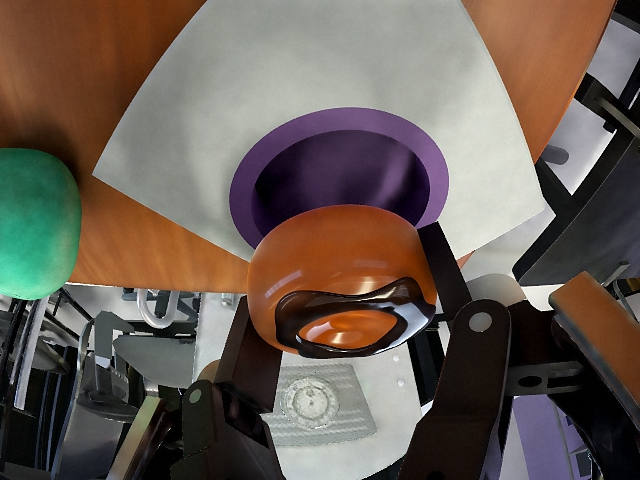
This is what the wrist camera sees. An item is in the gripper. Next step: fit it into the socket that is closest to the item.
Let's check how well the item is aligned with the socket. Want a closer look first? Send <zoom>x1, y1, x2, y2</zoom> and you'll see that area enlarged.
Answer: <zoom>190, 90, 570, 470</zoom>
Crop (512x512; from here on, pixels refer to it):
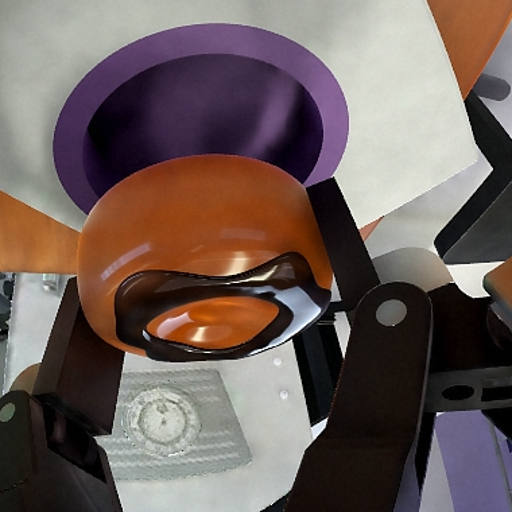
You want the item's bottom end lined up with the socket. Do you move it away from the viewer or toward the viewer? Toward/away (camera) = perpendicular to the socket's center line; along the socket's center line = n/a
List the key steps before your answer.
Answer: Leading end at (199, 233), socket at (205, 159)
Gap along the axis ≈ 13.5 mm
Pushed straight in, it lands at (193, 193)
Its miss has a component of 31.6 px away from the viewer
Scale that way ≈ 2.57 px/mm
Offset = 31.6 / 2.57 = 12.3 mm
So: toward
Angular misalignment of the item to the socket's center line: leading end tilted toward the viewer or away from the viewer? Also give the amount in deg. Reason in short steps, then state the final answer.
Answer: If it were straight, the item would be seen about 55° from end-on
It's seen about 54° from end-on
Its tail end leans 55 - 54 = 1° toward the viewer, so its leading end points away from the viewer
So: away, 1 degree
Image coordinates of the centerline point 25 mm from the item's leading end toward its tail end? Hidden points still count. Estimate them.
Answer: (212, 323)
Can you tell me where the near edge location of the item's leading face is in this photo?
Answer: (184, 152)
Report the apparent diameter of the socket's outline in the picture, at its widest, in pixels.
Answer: 243 px
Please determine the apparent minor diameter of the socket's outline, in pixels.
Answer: 175 px
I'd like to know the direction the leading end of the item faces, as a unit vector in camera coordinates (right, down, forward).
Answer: [-0.08, -0.76, 0.65]
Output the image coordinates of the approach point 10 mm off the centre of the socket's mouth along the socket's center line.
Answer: (211, 189)
